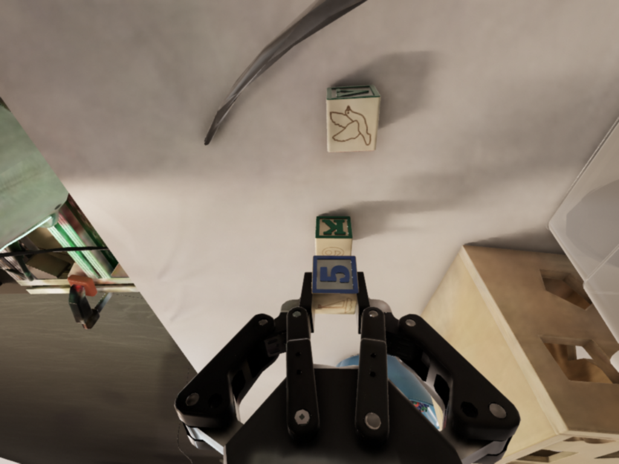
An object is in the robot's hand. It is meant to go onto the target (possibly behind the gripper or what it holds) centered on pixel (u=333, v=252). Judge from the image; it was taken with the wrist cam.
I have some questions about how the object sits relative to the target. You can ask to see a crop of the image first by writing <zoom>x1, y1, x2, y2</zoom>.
<zoom>270, 190, 390, 310</zoom>
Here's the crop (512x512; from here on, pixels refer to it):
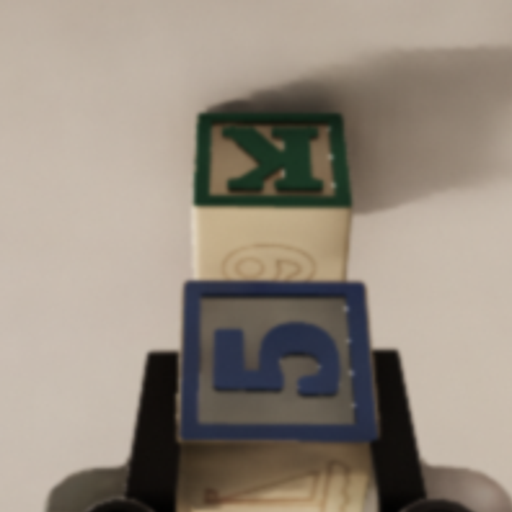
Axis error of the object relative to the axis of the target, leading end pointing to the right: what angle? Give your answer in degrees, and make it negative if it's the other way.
0
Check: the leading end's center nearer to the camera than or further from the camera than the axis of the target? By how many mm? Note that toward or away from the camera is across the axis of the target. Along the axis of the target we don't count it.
7.1 mm nearer
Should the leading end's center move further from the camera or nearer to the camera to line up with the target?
Further
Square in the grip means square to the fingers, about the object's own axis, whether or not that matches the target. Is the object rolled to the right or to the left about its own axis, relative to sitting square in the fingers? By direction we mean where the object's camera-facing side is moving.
Right
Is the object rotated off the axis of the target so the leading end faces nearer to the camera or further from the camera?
Nearer
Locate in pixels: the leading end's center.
(271, 330)
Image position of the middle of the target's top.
(270, 266)
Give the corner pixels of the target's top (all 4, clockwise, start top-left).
(190, 205), (354, 206), (343, 323), (194, 321)
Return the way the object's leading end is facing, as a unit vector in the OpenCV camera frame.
[0.04, -0.76, 0.65]
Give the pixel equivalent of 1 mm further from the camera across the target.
3.8
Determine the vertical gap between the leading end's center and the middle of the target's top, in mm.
23.4
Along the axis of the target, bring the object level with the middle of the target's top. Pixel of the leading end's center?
(269, 239)
